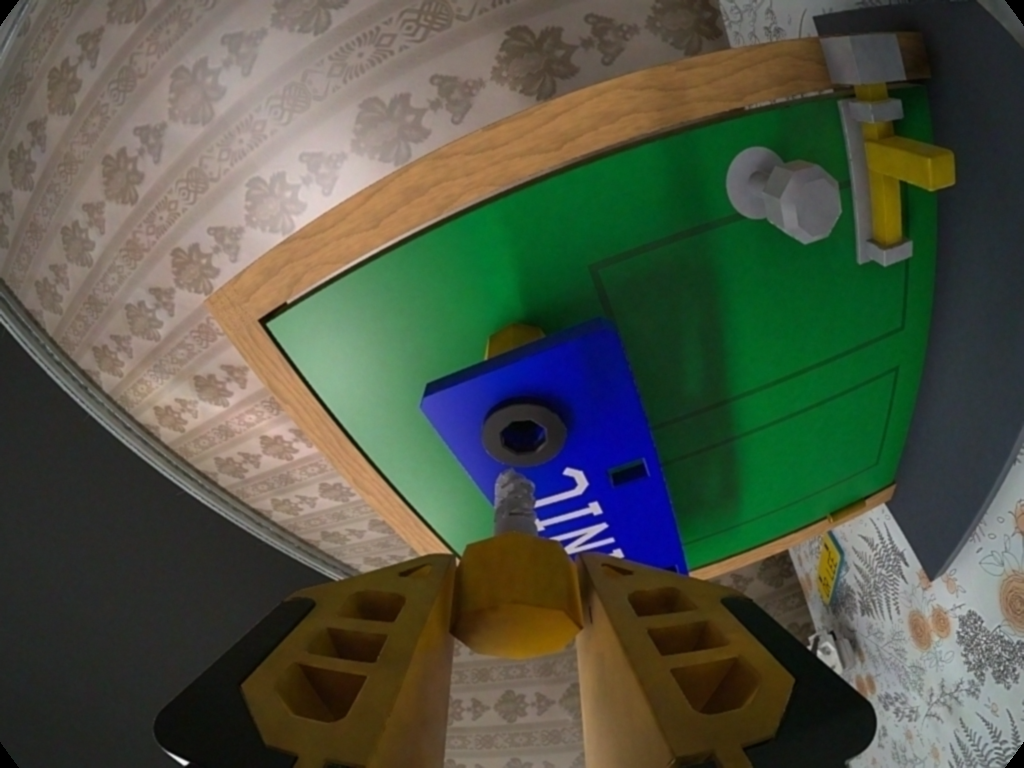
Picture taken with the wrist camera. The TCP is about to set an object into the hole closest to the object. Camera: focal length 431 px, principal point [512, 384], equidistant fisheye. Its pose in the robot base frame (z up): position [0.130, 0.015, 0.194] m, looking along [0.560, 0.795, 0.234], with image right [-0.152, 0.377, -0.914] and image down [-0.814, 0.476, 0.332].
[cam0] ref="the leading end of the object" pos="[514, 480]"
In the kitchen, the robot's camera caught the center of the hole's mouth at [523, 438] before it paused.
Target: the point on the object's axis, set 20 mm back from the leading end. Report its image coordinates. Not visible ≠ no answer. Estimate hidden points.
[515, 538]

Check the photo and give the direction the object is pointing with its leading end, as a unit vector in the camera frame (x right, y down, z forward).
[0.00, -0.50, 0.87]

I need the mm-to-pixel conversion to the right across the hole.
3.6

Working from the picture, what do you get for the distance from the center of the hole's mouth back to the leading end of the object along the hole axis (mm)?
12.9

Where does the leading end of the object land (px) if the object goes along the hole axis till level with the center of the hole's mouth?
[514, 446]

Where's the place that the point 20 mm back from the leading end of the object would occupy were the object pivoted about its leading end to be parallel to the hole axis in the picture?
[515, 543]

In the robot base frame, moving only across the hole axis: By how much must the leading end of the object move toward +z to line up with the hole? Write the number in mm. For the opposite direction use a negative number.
-3.7

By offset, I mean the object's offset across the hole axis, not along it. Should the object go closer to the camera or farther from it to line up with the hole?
Closer

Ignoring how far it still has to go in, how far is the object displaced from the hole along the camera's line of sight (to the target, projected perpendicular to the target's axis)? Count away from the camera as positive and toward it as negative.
+3.2 mm

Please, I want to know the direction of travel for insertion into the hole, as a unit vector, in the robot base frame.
[0.93, 0.38, 0.00]

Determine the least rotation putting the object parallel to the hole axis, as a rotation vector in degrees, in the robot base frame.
[-1, 2, -5]

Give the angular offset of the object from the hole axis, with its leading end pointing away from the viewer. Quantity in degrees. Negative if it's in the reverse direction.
5.3

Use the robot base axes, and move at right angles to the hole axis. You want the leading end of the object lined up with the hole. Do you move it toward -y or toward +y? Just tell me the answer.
-y
